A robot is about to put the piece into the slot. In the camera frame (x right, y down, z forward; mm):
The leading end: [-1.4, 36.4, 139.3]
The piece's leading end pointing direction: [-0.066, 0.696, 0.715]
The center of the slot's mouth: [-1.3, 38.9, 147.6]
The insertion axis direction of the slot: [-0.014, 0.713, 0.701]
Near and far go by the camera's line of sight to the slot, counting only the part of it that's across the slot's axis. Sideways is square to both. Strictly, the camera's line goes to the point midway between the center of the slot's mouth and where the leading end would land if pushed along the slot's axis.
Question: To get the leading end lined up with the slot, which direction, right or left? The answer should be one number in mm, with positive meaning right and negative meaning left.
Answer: 0
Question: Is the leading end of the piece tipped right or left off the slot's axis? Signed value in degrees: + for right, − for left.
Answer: -3
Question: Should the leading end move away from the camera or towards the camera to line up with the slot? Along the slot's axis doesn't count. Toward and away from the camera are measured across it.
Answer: away
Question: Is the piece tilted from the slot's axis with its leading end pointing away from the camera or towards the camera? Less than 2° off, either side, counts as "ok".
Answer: ok
